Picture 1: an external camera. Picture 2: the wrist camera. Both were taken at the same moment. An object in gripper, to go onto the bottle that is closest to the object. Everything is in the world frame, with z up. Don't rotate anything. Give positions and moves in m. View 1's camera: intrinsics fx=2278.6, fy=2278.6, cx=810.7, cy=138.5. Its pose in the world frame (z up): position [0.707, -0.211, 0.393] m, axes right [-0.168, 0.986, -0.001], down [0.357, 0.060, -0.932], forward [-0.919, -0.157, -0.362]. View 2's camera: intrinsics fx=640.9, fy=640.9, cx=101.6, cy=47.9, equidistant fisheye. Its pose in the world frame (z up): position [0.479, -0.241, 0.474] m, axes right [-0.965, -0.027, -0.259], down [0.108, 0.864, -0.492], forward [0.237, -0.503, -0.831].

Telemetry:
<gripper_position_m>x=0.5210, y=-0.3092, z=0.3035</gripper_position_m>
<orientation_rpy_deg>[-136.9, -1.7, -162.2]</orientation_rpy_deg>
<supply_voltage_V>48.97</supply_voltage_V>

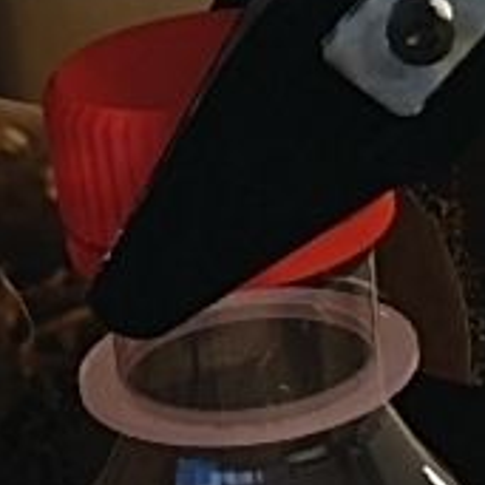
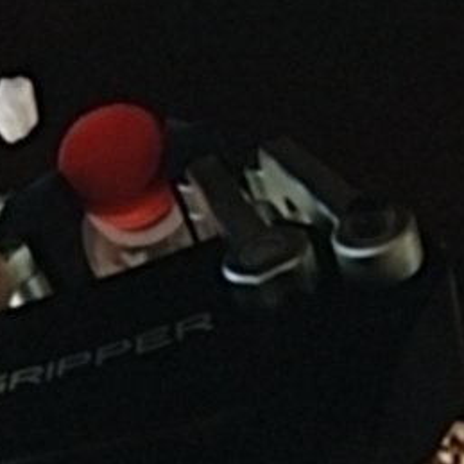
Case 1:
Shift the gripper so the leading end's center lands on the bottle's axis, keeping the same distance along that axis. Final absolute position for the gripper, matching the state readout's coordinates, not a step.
x=0.5213, y=-0.3087, z=0.3035
